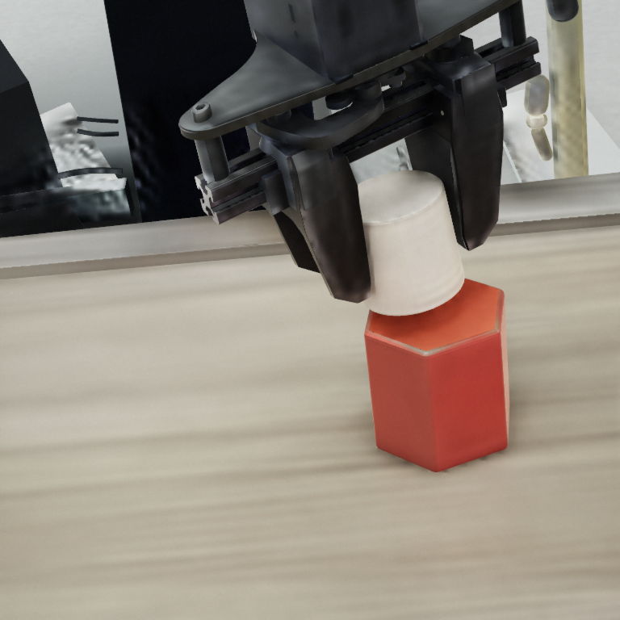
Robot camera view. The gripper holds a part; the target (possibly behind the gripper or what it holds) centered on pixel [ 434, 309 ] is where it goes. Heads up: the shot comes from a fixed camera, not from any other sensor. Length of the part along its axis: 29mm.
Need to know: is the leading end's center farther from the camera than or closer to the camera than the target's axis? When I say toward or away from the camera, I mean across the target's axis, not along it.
Farther

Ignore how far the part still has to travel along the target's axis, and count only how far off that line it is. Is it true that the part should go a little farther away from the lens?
No

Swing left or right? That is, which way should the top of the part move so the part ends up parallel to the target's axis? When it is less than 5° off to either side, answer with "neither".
Right

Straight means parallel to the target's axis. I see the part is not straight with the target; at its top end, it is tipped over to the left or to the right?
It is tipped to the left.

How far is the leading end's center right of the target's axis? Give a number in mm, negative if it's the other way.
-5.3

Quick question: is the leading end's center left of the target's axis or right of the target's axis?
Left

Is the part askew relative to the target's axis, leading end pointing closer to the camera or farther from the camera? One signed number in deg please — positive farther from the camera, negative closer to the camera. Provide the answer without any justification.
-2

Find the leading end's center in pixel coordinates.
(413, 288)

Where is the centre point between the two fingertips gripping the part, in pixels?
(399, 258)

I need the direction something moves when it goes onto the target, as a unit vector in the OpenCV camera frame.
[0.11, 0.84, 0.53]

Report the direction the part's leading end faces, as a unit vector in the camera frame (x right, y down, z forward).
[0.24, 0.84, 0.49]

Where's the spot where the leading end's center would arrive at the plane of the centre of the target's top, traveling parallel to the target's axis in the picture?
(415, 305)

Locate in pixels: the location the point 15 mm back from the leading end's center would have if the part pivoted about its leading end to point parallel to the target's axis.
(409, 241)
